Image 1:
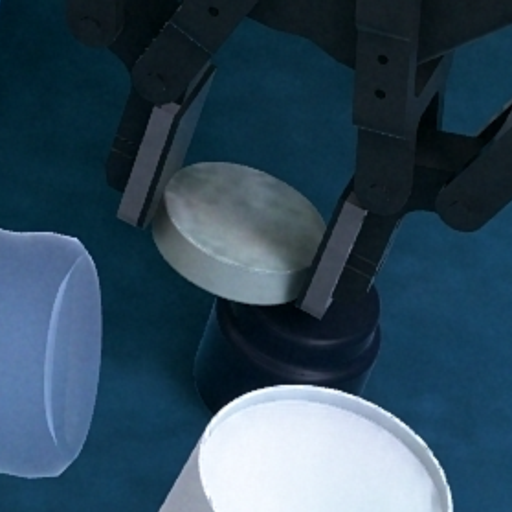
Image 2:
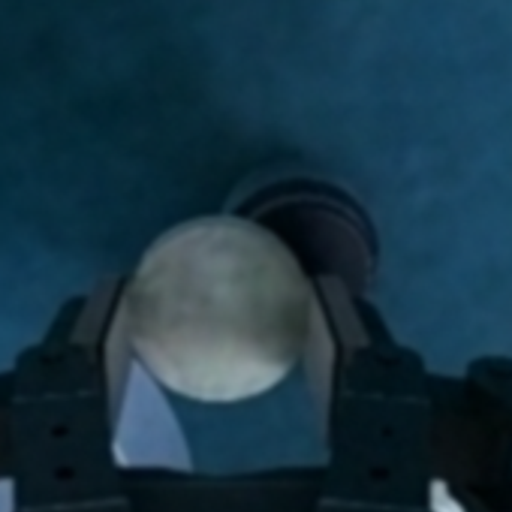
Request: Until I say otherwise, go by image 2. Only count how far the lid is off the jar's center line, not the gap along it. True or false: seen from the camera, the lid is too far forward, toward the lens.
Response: False
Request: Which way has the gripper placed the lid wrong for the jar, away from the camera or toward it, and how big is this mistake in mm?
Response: Away from the camera, 2.4 mm.
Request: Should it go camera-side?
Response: Yes.
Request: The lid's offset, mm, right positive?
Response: -20.1 mm
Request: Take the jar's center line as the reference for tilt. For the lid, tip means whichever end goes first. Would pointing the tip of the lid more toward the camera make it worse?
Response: No
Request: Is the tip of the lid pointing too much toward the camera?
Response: No
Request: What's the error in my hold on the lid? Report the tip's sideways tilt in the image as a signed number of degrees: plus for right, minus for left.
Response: -1.8°
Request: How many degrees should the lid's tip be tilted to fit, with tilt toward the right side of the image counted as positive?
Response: 1.8°
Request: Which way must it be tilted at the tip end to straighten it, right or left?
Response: right
